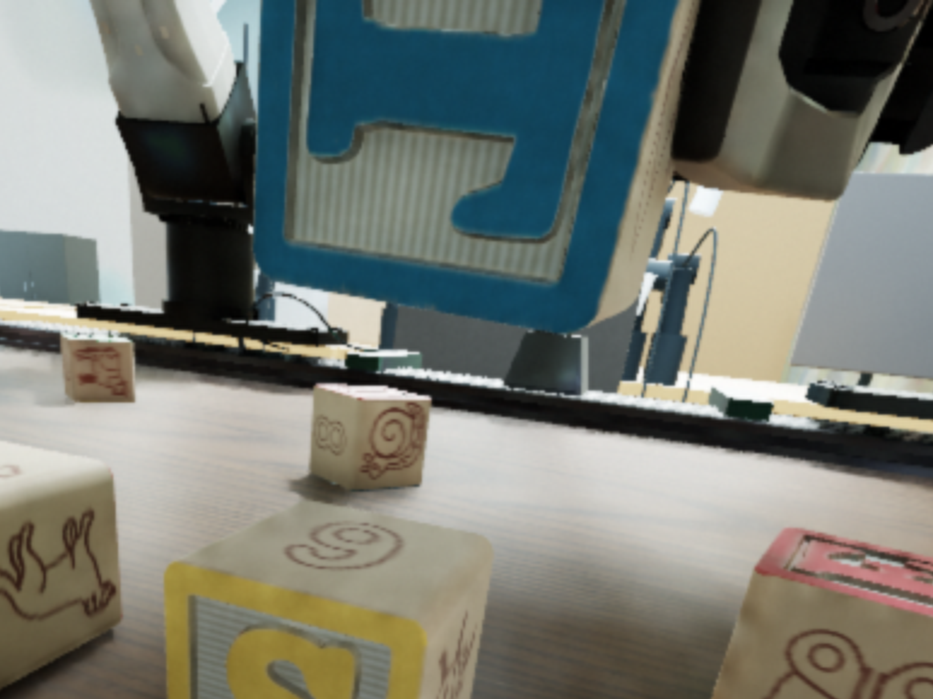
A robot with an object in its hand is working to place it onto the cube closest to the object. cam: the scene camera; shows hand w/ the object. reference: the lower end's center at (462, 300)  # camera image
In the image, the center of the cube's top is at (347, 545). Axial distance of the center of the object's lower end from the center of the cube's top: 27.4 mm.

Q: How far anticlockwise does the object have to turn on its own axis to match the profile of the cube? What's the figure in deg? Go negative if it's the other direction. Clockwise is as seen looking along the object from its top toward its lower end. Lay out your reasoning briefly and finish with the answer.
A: Across its lower end, its midline runs from (332, 277) to (612, 326)
Matched to the cube, that would run from (329, 277) to (613, 326)
So it's rolled about 2° clockwise
=> 2
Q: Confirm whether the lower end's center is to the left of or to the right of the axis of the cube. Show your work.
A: Lower end at (462, 300), cube at (347, 545)
Gap along the axis ≈ 27.4 mm
Pushed straight on, it lands at (430, 556)
Its miss has a component of 83.9 px to the right
Scale that way ≈ 8.58 px/mm
Offset = 83.9 / 8.58 = 9.8 mm
=> Right
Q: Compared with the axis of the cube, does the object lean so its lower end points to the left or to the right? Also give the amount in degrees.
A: Left, 2°
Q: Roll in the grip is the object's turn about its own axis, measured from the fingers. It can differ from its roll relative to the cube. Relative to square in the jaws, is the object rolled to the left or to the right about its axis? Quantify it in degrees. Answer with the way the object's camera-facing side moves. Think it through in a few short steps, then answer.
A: Across its lower end, its midline runs from (332, 277) to (612, 326)
Square in the fingers, that would run from (331, 277) to (613, 326)
So it's rolled about 1° to the left
=> Left, 1°
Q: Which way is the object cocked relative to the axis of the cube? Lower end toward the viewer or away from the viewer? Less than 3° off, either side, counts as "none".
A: Away
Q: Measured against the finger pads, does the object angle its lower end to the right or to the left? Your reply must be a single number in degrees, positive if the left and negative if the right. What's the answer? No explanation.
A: -1
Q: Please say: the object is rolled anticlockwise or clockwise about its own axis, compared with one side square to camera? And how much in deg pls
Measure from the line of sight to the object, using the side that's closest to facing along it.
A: Clockwise, 17°
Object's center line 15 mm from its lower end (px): (493, 120)
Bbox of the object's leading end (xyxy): [251, 277, 629, 340]
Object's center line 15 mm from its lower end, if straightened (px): (485, 123)
